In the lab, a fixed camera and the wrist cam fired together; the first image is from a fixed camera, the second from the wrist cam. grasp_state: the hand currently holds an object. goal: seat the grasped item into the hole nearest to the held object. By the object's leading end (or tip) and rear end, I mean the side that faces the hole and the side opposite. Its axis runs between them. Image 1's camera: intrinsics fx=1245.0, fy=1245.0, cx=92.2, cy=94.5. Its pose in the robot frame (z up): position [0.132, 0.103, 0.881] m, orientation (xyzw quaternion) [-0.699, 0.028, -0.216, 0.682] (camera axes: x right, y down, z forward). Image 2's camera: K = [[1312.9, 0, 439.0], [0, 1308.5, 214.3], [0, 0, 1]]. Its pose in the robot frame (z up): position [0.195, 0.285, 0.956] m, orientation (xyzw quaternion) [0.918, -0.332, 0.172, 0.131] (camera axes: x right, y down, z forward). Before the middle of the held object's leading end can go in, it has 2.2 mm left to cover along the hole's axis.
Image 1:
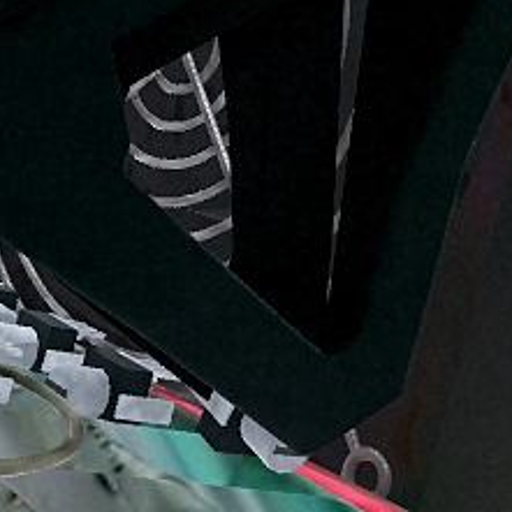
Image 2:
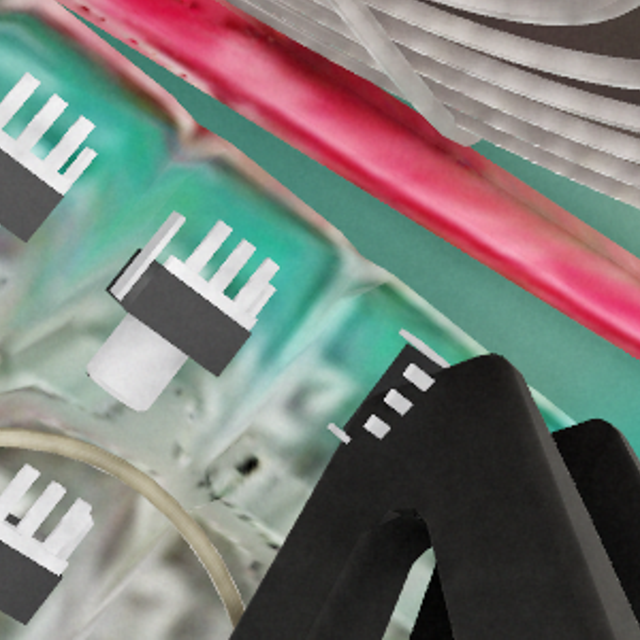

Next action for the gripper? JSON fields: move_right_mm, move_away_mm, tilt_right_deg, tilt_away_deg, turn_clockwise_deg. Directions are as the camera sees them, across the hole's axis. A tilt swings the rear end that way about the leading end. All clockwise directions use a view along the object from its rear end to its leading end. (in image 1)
{"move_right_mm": -2.4, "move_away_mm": -2.5, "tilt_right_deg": -9, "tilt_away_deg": 12, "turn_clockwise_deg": 0}
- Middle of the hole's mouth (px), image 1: [211, 459]
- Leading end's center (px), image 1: [236, 443]
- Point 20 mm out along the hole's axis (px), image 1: [255, 294]
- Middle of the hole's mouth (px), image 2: [361, 423]
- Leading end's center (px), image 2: [390, 397]
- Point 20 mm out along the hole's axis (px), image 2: [451, 493]
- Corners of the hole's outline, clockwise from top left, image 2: [369, 264], [504, 378], [353, 579], [204, 473]
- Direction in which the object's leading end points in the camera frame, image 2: [-0.56, -0.29, 0.78]
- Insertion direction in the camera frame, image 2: [-0.40, -0.13, 0.91]
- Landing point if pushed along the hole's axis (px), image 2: [381, 391]
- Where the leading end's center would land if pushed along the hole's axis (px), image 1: [232, 461]
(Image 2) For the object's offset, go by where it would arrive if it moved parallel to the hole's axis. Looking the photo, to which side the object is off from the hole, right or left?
Right
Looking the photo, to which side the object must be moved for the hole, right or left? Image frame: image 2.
Left
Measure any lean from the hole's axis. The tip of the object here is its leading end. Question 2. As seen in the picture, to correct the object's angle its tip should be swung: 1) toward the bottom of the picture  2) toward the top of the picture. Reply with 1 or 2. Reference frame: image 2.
1
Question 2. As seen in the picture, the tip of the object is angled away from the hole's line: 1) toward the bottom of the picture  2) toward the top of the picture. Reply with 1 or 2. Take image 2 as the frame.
2
